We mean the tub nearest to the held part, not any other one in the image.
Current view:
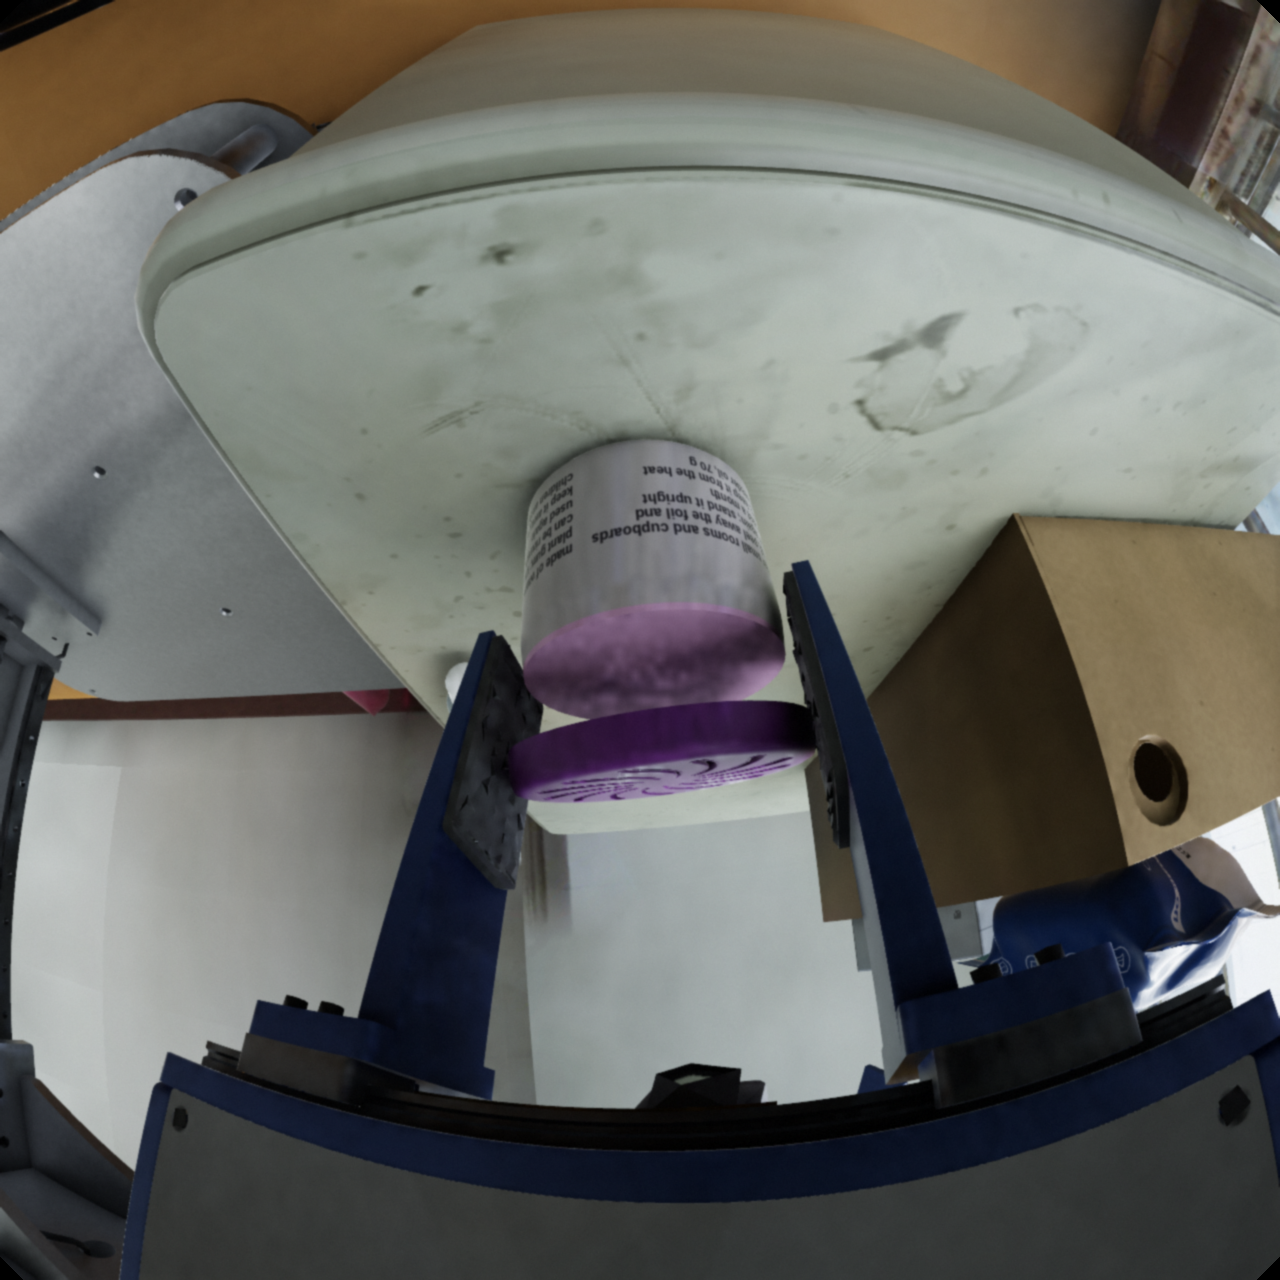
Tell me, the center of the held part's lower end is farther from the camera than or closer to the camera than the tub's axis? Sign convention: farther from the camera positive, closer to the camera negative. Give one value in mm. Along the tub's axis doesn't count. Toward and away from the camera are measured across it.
-1
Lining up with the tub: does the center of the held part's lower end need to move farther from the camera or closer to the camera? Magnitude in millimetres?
1 mm farther
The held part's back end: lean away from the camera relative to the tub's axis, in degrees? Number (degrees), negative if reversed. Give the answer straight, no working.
+8
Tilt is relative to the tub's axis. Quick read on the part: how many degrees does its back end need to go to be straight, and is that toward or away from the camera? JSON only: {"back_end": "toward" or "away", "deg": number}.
{"back_end": "toward", "deg": 8}
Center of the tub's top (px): (655, 676)
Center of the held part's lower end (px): (660, 742)
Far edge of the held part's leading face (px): (662, 763)
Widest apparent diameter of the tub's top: 261 px
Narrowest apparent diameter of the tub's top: 110 px
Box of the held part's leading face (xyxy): [507, 700, 811, 770]
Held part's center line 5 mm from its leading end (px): (663, 766)
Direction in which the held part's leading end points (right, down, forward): [-0.13, -0.93, 0.34]
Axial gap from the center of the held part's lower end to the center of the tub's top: 15 mm
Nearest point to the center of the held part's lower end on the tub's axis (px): (662, 743)
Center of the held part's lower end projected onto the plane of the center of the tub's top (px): (654, 675)
